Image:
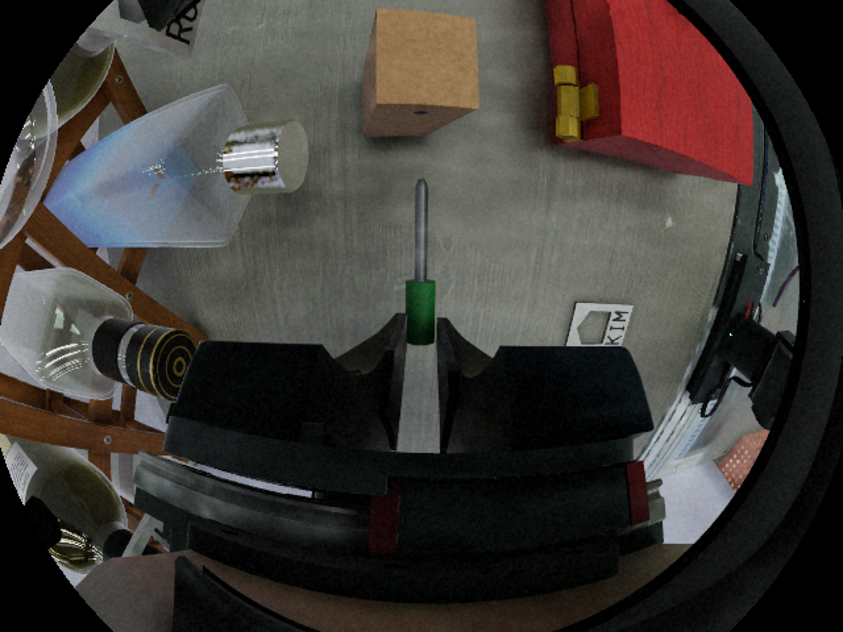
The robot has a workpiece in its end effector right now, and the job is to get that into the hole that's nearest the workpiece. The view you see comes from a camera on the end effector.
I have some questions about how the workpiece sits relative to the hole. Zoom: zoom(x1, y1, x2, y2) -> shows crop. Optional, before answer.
zoom(340, 90, 510, 260)
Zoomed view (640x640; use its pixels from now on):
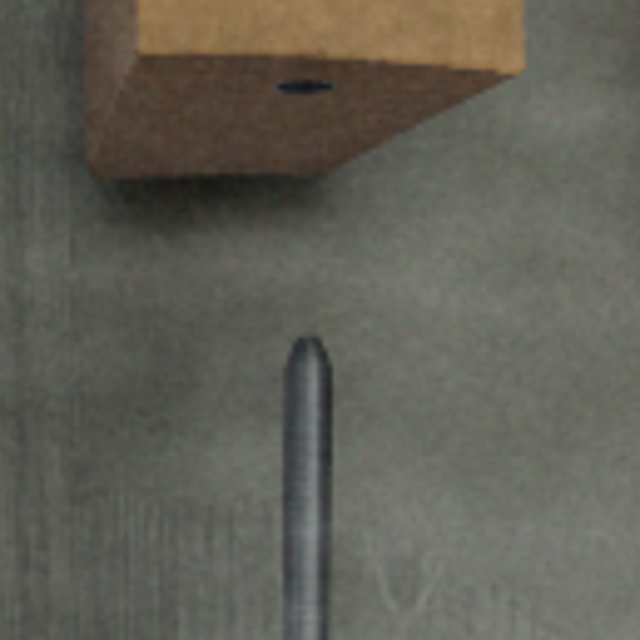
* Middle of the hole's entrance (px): (305, 87)
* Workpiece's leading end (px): (308, 337)
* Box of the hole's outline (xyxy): [276, 81, 334, 93]
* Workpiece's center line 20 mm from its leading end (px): (306, 495)
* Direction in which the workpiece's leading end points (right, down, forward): [0.01, -0.97, -0.25]
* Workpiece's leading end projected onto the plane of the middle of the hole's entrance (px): (305, 87)
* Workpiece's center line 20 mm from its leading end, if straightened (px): (310, 494)
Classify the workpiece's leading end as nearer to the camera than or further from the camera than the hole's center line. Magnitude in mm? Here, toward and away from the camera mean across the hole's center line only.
Hard to tell from this view: probably between 2.0 mm nearer and 11.0 mm further. I'd look again from closer, or from another side.
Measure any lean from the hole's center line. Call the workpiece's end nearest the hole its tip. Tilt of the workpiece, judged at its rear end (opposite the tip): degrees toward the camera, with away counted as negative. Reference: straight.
11°
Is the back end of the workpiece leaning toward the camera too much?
Yes
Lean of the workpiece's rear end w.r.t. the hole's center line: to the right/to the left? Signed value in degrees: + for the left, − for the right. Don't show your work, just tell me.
1
